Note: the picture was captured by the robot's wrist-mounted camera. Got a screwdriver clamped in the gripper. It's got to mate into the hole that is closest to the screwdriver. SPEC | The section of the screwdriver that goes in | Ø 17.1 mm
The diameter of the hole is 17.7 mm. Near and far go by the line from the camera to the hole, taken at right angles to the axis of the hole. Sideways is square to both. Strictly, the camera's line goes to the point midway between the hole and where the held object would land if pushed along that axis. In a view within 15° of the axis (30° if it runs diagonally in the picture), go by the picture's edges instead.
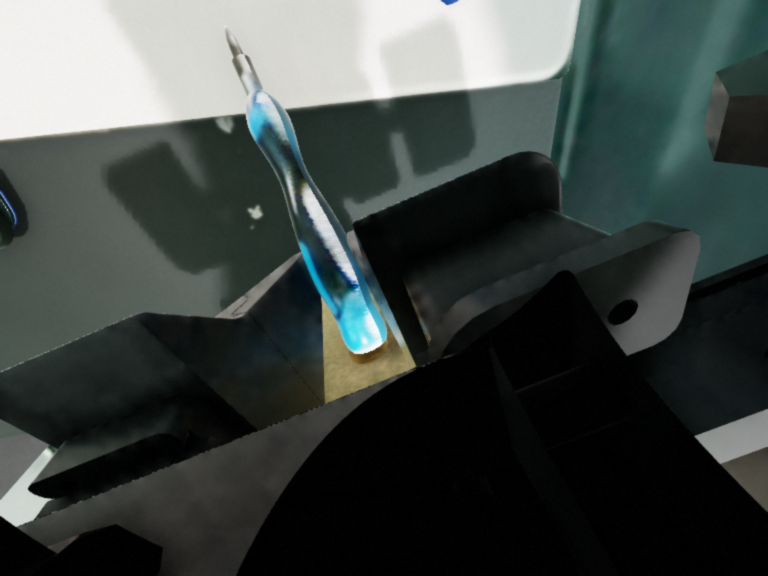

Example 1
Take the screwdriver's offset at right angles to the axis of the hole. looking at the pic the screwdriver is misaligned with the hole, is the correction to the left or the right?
to the left

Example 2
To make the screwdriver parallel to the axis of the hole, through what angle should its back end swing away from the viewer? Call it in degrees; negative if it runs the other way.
-22.0

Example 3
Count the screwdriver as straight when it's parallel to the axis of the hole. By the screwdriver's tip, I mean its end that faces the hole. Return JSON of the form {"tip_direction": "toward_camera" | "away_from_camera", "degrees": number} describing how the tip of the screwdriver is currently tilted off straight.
{"tip_direction": "toward_camera", "degrees": 22.0}

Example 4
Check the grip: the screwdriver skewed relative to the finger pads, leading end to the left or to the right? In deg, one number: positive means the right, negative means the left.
0.5

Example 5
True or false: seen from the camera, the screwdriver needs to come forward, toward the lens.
False

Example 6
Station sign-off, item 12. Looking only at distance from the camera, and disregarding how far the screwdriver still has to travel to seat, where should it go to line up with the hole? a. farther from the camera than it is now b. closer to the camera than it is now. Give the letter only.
a
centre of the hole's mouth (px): (367, 347)
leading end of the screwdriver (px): (371, 346)
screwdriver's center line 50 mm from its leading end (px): (316, 225)
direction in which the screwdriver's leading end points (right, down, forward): [0.39, 0.91, 0.14]
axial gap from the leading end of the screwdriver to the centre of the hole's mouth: 0.0065 m
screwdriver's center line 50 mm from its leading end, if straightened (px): (309, 232)
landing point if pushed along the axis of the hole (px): (377, 358)
